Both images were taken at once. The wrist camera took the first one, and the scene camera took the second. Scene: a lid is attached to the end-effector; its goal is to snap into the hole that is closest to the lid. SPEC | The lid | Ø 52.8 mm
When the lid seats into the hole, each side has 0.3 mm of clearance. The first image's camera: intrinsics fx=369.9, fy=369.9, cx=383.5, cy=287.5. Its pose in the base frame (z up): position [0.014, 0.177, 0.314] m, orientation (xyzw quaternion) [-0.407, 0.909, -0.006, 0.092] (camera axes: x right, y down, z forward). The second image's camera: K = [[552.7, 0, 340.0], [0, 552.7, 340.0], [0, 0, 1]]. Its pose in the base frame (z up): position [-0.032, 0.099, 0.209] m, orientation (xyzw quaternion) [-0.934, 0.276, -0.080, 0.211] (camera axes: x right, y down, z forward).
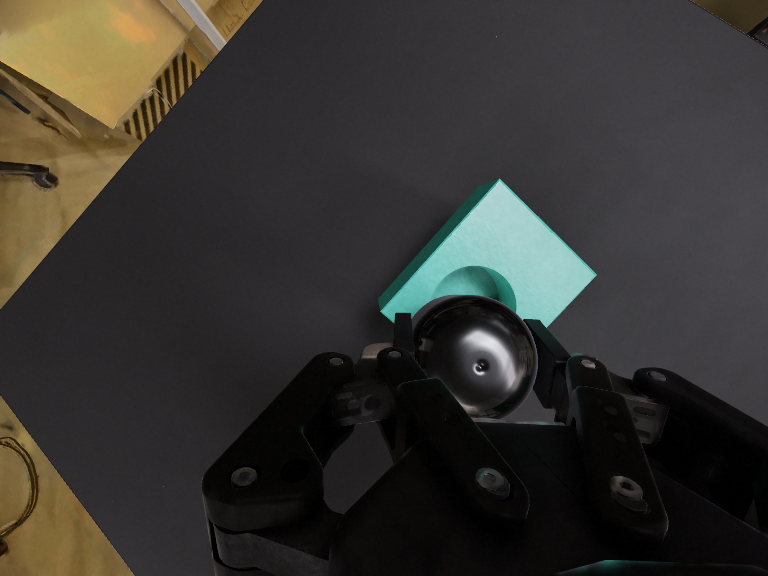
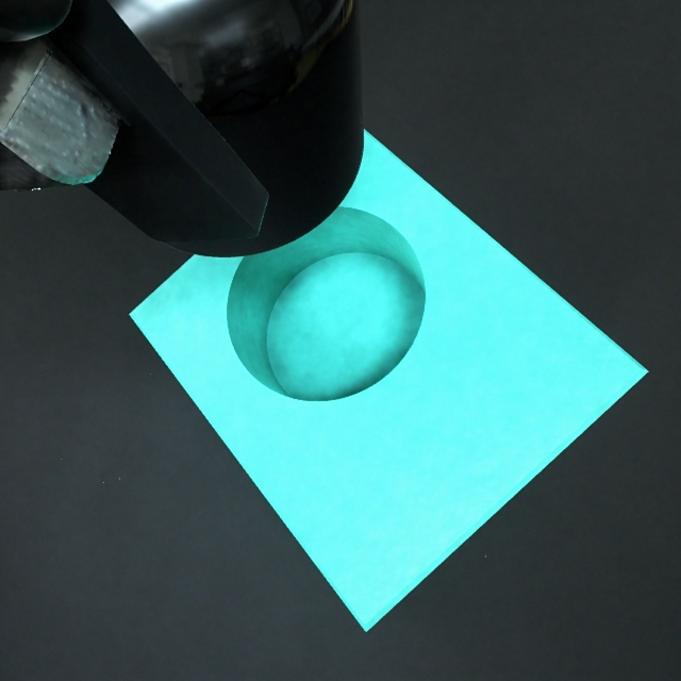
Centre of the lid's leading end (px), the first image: [456, 347]
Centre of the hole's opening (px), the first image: [473, 309]
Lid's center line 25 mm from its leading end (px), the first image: [466, 355]
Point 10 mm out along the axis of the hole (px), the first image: [478, 313]
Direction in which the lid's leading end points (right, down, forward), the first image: [0.03, 0.03, 1.00]
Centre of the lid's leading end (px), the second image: [236, 143]
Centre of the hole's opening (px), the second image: [321, 299]
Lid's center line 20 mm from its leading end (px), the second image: [210, 66]
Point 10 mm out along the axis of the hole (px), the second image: [311, 285]
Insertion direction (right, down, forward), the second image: [0.23, 0.26, 0.94]
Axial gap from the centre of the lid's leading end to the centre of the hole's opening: 39.5 mm
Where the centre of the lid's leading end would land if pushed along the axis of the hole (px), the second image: [295, 229]
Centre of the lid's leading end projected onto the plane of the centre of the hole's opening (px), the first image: [440, 327]
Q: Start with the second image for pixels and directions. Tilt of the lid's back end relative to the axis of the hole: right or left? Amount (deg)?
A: 10.7° right
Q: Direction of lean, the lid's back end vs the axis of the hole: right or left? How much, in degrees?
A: 10.7° right
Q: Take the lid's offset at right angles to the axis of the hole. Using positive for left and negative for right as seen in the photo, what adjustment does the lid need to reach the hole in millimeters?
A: -7.8 mm
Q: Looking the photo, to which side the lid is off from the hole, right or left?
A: Left
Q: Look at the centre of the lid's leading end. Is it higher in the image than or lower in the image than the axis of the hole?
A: Higher
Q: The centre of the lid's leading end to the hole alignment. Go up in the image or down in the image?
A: Down
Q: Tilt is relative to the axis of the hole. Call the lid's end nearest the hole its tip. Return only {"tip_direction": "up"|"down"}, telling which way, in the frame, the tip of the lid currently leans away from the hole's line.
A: {"tip_direction": "down"}
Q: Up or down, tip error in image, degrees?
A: Down 3.1°
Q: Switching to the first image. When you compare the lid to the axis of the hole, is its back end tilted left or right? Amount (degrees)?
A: 4.4° left
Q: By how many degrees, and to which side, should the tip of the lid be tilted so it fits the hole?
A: 4.4° to the left
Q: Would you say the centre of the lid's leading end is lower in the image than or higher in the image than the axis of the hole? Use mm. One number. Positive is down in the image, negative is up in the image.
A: +10.5
